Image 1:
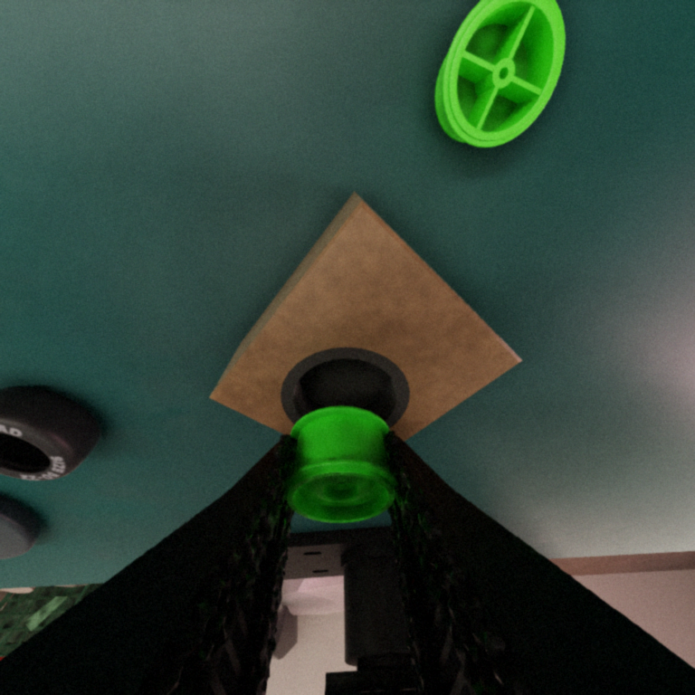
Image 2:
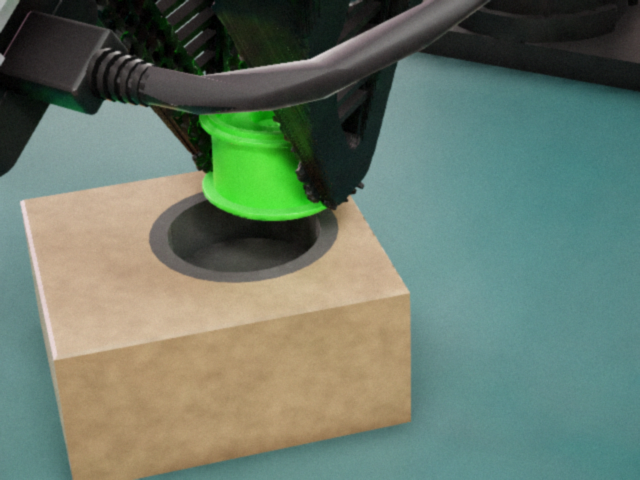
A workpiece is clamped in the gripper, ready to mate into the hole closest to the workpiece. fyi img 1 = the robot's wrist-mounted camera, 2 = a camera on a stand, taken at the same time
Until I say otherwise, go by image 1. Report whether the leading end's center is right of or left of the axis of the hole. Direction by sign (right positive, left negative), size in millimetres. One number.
-1.9
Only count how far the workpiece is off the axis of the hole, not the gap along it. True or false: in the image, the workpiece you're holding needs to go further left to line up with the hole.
False
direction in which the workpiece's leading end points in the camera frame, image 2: [0.01, 0.88, 0.48]
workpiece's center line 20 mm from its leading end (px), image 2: [273, 113]
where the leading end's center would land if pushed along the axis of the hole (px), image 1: [340, 421]
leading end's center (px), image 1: [340, 435]
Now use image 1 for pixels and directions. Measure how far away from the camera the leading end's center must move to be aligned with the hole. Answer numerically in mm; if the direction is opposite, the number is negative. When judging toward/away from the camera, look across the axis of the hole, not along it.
-10.7
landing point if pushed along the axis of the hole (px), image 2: [276, 212]
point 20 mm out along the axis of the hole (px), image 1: [346, 450]
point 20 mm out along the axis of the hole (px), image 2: [238, 155]
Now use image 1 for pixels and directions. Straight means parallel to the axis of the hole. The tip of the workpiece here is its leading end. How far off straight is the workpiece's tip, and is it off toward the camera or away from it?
3.2°, toward the camera
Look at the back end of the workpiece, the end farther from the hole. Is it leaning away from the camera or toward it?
Away
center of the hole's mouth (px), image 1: [345, 400]
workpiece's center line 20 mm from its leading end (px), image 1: [340, 494]
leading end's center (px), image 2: [275, 190]
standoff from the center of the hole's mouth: 6.1 mm
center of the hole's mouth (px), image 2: [243, 230]
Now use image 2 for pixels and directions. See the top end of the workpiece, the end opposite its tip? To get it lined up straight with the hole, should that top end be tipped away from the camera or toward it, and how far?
Toward the camera, 2.6 degrees.
